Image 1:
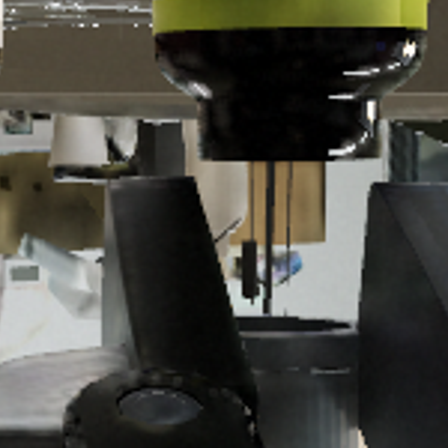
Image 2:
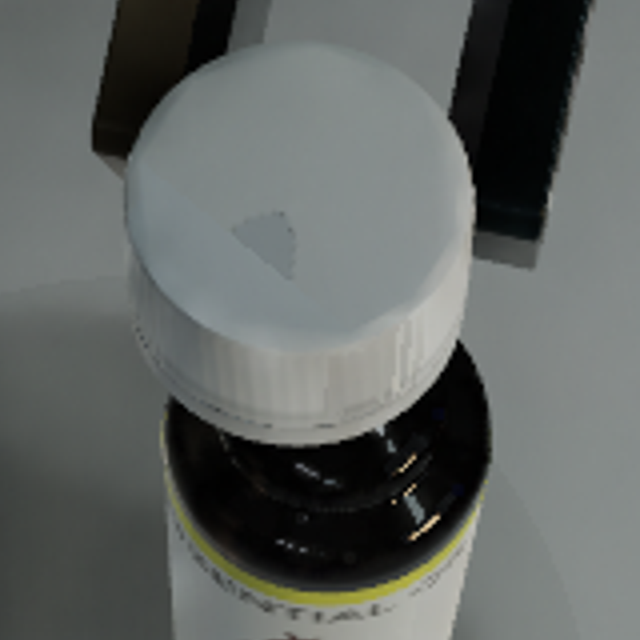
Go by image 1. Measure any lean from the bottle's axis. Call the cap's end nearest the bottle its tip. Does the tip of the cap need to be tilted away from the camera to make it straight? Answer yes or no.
no
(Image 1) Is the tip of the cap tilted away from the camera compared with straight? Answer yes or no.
yes
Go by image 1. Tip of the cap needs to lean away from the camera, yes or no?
No
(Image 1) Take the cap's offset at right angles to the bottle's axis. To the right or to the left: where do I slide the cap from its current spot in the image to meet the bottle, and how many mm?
To the right, 2.7 mm
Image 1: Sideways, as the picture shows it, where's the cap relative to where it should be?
Too far left
